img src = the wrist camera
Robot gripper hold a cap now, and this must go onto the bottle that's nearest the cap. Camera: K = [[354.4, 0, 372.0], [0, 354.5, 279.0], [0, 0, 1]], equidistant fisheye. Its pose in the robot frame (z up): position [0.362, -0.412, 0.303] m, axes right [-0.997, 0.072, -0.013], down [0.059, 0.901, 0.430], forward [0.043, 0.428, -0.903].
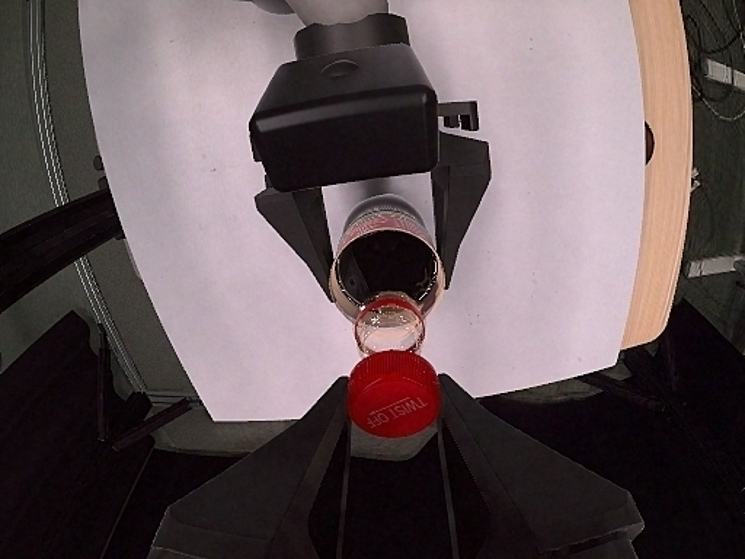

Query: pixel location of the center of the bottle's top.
[390, 350]
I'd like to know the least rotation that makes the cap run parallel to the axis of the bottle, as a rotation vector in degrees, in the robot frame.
[0, -1, 0]
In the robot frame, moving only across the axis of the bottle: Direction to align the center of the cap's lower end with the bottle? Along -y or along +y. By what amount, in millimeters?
4.4 mm +y
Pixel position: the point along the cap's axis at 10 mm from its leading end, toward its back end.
[393, 405]
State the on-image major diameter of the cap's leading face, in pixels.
89
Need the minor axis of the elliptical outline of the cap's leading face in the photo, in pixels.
65
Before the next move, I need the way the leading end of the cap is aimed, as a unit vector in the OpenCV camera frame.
[0.02, -0.43, 0.90]
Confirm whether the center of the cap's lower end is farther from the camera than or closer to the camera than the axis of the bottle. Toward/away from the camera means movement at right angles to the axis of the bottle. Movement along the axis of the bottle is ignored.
closer
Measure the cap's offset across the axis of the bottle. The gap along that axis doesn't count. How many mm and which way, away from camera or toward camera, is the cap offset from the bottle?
4.4 mm toward the camera.
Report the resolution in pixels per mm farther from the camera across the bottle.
2.0
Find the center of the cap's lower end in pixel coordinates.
[393, 384]
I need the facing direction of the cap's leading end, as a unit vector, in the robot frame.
[-0.01, 0.00, -1.00]
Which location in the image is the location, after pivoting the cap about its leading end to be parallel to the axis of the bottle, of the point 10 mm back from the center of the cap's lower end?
[394, 405]
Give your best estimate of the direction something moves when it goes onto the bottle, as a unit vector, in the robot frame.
[0.00, 0.00, -1.00]
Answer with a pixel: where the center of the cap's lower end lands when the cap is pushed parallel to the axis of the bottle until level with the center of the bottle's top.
[391, 341]
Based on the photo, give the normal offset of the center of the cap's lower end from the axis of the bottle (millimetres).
4.4
